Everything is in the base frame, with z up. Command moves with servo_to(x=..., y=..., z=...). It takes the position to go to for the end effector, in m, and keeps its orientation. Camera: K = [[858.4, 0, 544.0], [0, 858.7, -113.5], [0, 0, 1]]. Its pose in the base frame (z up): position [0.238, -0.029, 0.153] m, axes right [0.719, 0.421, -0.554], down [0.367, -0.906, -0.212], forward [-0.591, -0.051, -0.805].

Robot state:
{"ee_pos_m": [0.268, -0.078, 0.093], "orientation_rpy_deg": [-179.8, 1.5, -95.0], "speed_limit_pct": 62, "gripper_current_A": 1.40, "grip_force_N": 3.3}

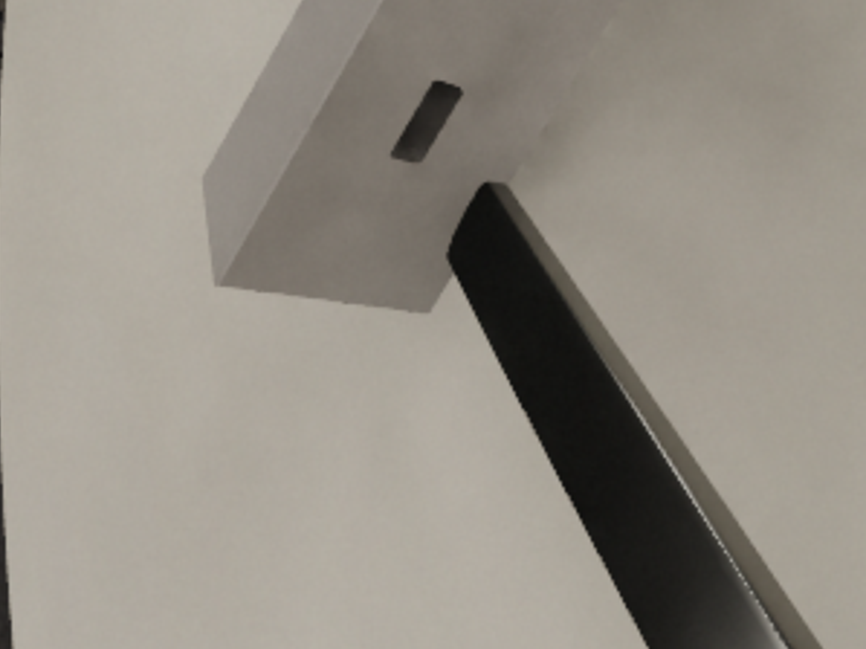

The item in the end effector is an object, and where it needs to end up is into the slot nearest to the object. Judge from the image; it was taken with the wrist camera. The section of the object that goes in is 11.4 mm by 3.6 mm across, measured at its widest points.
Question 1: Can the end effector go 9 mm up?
servo_to(x=0.268, y=-0.078, z=0.102)
